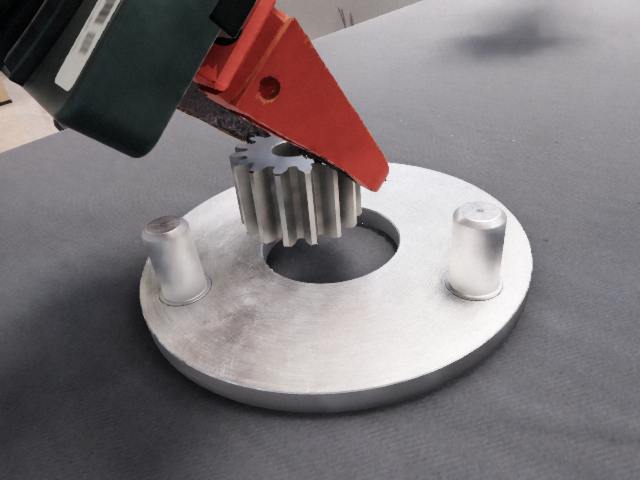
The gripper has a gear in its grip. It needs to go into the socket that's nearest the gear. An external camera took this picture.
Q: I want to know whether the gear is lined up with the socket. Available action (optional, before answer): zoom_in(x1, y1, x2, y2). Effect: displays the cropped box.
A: zoom_in(70, 60, 430, 420)
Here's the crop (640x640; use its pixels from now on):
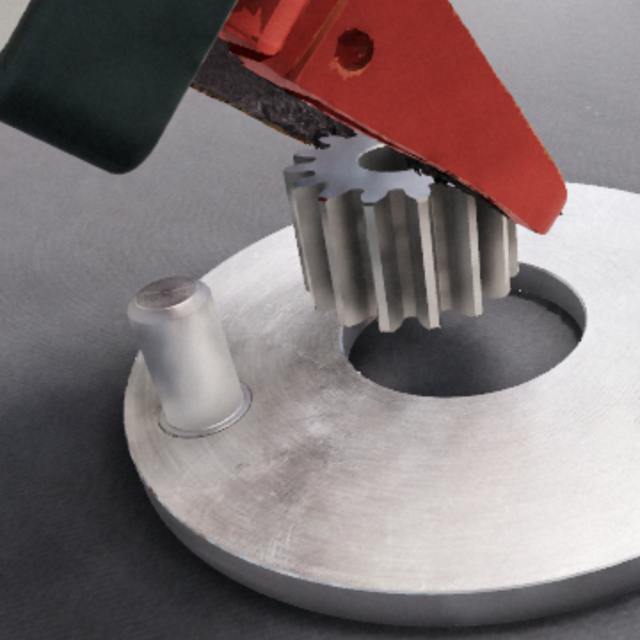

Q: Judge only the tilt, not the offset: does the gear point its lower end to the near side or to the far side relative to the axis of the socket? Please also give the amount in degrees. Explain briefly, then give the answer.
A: If it were straight, the gear would be seen about 60° from end-on
It's seen about 62° from end-on
Its tail end leans 62 - 60 = 2° to the far side, so its lower end points to the near side
Final answer: 2 deg to the near side

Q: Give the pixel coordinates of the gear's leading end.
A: (411, 276)

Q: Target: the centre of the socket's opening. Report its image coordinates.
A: (462, 319)

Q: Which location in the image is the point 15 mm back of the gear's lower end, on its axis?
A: (404, 207)

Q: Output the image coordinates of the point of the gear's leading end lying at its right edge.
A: (517, 265)

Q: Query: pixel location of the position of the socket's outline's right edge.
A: (583, 303)

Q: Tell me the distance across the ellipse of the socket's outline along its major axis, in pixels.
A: 245

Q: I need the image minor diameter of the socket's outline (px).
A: 135

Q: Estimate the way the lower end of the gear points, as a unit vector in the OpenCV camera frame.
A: [0.08, 0.85, 0.52]

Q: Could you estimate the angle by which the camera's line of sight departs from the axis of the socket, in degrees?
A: 57

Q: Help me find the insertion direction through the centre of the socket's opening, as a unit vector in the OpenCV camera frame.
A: [0.11, 0.83, 0.55]

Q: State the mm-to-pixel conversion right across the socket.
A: 4.8

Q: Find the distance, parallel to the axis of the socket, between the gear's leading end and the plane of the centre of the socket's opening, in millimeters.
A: 11.4 mm

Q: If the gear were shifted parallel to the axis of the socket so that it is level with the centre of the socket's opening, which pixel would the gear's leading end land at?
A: (418, 323)

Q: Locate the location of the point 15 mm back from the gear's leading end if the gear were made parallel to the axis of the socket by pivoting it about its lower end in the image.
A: (401, 208)
